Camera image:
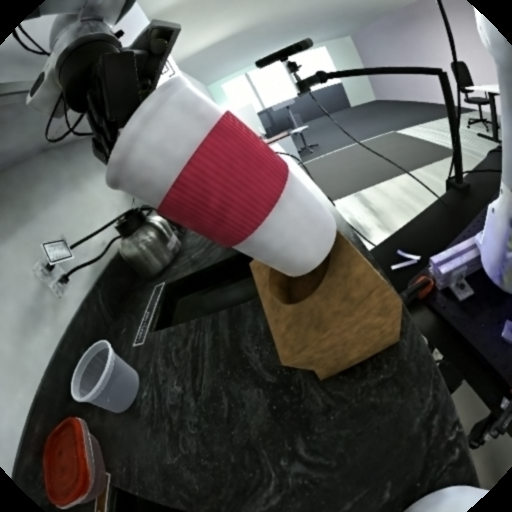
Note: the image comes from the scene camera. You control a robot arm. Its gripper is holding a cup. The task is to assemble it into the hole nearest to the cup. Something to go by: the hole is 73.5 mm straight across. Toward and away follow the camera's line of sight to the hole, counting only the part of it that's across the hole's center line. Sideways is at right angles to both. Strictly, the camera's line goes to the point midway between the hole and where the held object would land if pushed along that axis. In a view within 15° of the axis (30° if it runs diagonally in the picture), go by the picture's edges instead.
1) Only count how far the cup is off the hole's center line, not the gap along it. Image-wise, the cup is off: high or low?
High

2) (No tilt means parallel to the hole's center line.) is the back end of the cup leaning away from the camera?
yes

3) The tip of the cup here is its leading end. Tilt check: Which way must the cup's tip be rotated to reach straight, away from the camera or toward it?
The tip must be rotated 3° away from the camera.

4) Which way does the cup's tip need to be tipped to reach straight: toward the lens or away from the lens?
Away from the lens, by 3°.
